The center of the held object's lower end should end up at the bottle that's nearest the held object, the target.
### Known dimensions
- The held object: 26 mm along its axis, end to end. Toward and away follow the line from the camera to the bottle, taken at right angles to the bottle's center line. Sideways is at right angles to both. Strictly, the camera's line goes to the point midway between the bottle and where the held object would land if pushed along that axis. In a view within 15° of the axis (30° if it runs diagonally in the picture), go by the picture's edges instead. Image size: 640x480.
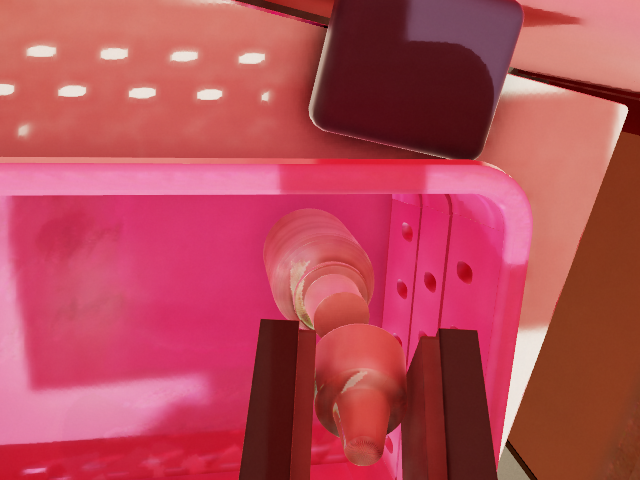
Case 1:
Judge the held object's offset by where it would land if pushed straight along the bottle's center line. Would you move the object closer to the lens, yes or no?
Yes

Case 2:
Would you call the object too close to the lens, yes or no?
No

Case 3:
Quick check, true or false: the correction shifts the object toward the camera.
True

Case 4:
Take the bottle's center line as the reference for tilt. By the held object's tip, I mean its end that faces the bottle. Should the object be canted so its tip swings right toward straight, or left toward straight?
Left

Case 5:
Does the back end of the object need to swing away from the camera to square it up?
No

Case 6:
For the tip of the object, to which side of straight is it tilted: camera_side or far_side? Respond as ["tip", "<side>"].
["tip", "camera_side"]

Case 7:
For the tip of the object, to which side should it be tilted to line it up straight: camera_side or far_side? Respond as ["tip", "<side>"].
["tip", "far_side"]

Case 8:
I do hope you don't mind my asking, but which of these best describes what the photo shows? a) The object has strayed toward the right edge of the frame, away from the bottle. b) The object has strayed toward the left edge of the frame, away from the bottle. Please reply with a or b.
b
